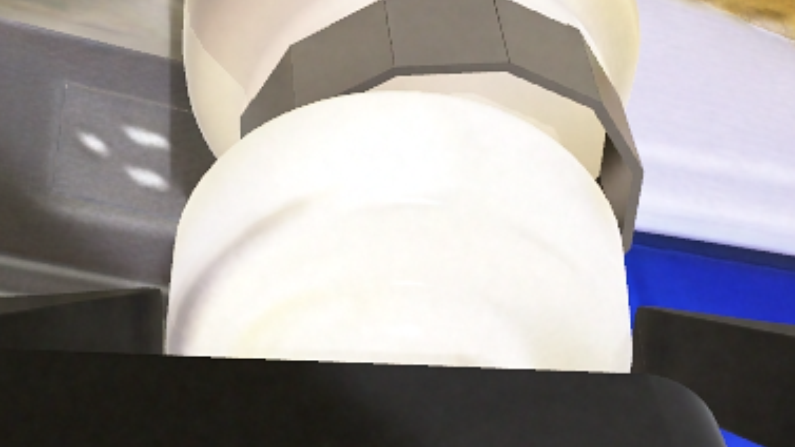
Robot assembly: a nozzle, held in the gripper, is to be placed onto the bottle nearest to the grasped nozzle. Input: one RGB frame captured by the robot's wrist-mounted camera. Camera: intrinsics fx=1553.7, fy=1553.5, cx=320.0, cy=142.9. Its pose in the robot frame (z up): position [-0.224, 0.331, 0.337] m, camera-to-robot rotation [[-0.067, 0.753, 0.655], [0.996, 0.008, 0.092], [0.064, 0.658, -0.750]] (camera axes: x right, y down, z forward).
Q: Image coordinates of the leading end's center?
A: (398, 268)
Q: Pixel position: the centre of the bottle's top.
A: (441, 220)
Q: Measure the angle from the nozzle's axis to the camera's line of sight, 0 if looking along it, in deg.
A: 46
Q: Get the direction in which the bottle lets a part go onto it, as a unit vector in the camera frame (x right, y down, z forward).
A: [-0.06, -0.66, 0.75]
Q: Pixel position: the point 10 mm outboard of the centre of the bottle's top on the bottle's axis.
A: (452, 279)
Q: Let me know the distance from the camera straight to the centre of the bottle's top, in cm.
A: 19.3 cm
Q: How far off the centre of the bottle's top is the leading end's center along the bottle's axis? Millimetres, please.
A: 7.5 mm
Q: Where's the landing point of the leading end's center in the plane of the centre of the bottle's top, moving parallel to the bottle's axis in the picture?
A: (392, 224)
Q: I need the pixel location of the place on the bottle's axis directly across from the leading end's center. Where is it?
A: (449, 264)
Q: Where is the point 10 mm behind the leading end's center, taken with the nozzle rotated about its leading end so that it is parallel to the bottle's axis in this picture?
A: (407, 330)
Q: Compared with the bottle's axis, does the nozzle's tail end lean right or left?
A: left
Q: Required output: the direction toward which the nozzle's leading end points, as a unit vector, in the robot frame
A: [-0.02, 0.10, -0.99]
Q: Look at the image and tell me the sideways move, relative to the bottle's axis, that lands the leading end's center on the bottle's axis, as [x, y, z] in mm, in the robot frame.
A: [-0.7, 6.1, 0.0]
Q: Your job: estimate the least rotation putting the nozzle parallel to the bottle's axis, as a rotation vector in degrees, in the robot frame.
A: [-6, -1, 0]
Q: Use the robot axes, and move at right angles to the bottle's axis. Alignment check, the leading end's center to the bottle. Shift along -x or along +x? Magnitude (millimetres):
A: 0.7 mm -x
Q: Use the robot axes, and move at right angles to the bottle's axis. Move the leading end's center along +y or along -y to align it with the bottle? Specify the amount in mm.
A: 6.1 mm +y
